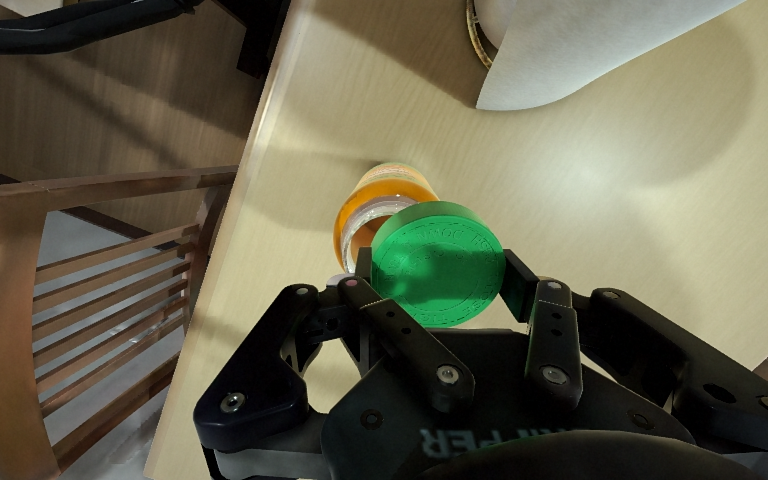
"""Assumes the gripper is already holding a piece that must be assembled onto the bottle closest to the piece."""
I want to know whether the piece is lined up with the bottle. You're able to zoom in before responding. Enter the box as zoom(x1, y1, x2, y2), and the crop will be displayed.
zoom(270, 110, 590, 430)
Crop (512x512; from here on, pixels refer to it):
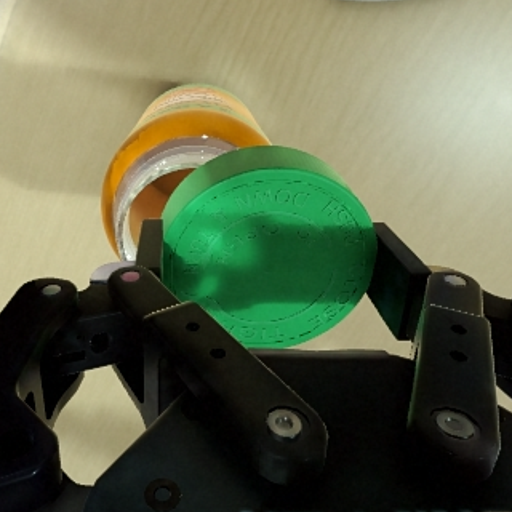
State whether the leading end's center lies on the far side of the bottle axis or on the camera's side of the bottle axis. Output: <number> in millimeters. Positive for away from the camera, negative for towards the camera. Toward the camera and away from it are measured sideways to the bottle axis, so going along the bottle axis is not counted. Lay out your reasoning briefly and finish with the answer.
Leading end at (258, 240), bottle at (195, 240)
Gap along the axis ≈ 16.8 mm
Pushed straight on, it lands at (252, 223)
Its miss has a component of 7.5 px towards the camera
Scale that way ≈ 2.4 px/mm
Offset = 7.5 / 2.4 = 3.1 mm
So: -3.1
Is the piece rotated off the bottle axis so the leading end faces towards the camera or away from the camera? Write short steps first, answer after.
Leading end at (258, 240)
10 mm back along its center line: (263, 256)
If it were straight, that would be at (261, 252)
The difference has a component of 4.3 px away from the camera
At about 2.75 px/mm, that's 4.3 / 2.75 = 1.6 mm
Its rear end leans asin(1.6 / 10) = 9° that way, so its leading end points towards the camera
So: towards
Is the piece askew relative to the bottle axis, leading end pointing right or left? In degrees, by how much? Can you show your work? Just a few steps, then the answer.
Leading end at (258, 240)
10 mm back along its center line: (263, 256)
If it were straight, that would be at (261, 252)
The difference has a component of 0.6 px right
At about 3.05 px/mm, that's 0.6 / 3.05 = 0.2 mm
Its rear end leans asin(0.2 / 10) = 1° that way, so its leading end points left
So: left, 1°
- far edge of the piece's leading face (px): (267, 316)
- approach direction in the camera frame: [0.02, -0.32, 0.95]
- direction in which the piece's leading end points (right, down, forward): [-0.03, -0.46, 0.89]
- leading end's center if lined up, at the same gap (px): (196, 258)
